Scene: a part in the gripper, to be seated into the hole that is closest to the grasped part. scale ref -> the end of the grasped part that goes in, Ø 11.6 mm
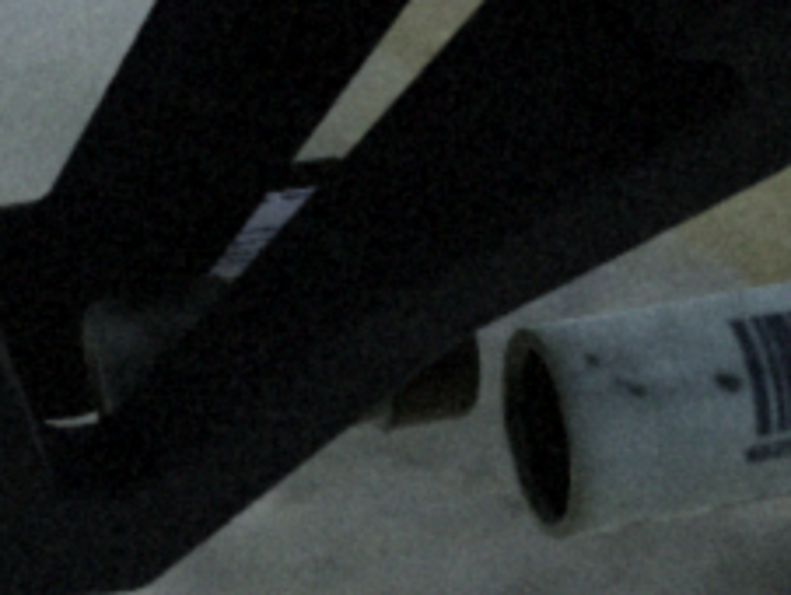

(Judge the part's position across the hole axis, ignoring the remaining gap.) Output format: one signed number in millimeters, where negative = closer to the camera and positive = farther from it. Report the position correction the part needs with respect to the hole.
-6
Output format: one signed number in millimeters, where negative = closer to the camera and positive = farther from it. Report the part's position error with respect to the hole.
6
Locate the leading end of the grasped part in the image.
[453, 334]
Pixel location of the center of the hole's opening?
[536, 435]
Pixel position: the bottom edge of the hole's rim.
[551, 525]
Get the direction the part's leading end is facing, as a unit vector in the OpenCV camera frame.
[0.94, -0.23, 0.25]
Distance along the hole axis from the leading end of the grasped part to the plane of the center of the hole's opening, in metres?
0.003 m
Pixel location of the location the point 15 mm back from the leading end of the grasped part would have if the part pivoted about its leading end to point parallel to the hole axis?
[242, 370]
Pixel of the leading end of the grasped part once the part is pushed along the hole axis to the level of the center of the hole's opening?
[491, 328]
